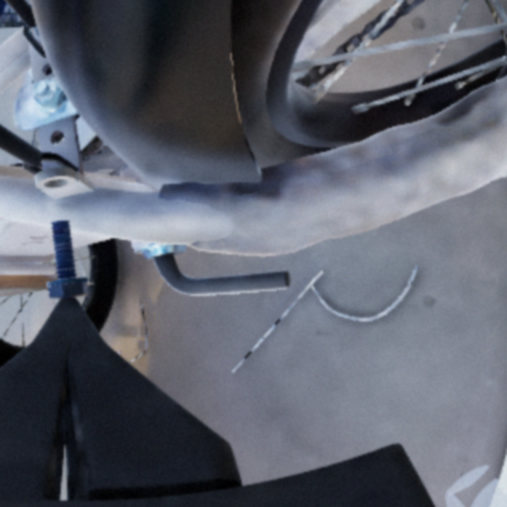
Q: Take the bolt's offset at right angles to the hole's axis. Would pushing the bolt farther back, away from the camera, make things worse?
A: Yes

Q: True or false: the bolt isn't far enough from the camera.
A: False
